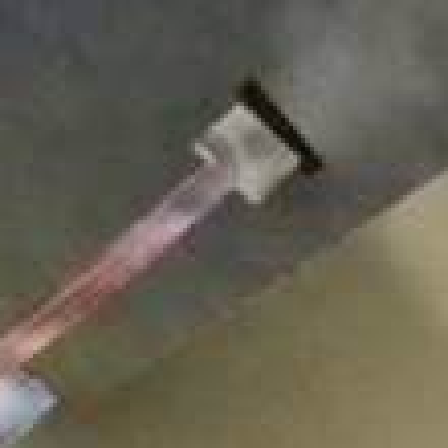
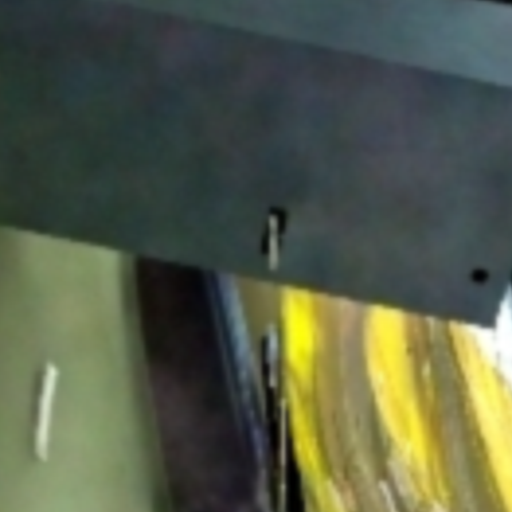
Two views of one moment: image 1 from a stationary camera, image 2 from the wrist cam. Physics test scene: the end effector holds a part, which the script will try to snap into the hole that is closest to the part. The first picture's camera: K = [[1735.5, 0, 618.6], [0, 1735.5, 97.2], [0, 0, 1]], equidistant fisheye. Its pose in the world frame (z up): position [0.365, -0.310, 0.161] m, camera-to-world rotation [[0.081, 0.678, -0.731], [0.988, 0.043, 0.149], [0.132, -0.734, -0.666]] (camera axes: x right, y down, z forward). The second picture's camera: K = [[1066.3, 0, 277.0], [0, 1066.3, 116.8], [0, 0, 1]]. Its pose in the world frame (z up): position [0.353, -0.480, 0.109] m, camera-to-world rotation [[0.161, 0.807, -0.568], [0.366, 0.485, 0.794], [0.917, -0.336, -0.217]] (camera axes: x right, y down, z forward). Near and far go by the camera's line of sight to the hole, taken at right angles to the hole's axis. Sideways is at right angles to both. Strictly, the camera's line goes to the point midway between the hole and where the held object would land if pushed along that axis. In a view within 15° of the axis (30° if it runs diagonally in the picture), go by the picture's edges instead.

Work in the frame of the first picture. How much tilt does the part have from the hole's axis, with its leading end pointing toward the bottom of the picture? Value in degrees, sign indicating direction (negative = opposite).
1
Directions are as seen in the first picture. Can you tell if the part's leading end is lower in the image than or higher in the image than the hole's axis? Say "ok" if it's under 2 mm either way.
ok
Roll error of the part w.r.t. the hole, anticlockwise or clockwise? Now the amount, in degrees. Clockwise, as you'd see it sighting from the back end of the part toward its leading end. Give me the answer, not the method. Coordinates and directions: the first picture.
12° anticlockwise
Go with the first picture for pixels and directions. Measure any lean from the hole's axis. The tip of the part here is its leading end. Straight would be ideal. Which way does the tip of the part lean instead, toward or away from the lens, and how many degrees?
Away from the lens, 5°
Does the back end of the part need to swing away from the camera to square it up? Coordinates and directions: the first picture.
Yes
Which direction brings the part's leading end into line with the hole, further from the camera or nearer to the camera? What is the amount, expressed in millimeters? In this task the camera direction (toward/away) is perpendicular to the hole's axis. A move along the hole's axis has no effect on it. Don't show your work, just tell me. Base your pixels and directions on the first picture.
0.2 mm nearer
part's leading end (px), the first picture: (269, 134)
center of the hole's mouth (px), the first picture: (280, 128)
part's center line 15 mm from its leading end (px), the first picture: (157, 229)
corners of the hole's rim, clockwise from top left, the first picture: (237, 93), (253, 79), (324, 163), (307, 176)
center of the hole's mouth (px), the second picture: (274, 232)
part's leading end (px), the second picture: (273, 233)
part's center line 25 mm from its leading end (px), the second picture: (274, 310)
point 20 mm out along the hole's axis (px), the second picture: (265, 291)
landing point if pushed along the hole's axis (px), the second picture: (273, 230)
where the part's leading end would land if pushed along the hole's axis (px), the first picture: (277, 127)
